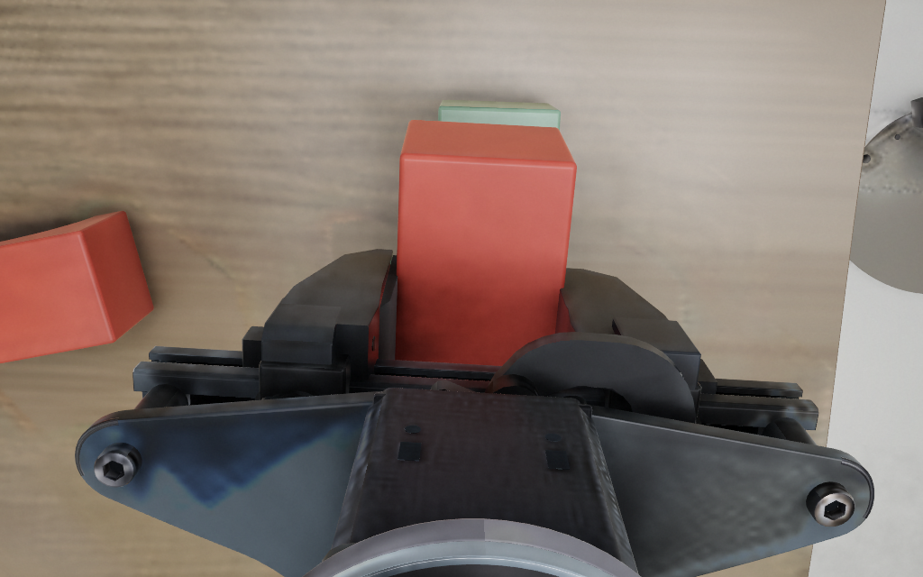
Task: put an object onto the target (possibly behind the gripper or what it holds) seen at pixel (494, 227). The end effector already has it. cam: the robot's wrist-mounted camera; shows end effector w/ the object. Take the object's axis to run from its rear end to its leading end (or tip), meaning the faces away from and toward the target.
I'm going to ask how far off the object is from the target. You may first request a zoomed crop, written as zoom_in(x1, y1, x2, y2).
zoom_in(240, 0, 760, 520)
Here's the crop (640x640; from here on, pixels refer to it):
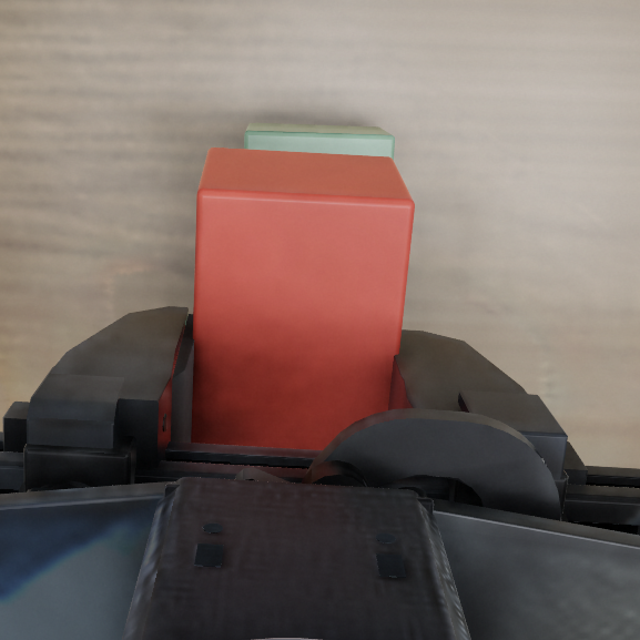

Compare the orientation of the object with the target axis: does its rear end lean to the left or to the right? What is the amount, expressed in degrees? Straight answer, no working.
0 deg
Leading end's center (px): [289, 324]

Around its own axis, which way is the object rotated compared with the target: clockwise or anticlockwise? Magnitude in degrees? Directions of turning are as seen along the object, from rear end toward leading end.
Clockwise, 1 deg

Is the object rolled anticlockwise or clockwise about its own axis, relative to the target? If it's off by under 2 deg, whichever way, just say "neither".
neither
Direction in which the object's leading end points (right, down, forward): [0.00, -0.38, 0.93]
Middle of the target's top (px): [313, 279]

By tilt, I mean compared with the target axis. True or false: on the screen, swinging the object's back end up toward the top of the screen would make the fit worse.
False

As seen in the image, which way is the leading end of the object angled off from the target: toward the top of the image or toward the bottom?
top
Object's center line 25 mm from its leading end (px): [292, 383]
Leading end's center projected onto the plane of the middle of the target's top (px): [287, 281]

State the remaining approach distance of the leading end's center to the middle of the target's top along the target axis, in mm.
Unclear from nearly end-on: about 24 to 48 mm. A look from the side would settle it.
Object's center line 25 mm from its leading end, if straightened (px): [291, 363]

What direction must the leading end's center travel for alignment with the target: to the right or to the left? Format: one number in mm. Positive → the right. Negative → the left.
5.4

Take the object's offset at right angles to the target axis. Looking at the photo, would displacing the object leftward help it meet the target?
No
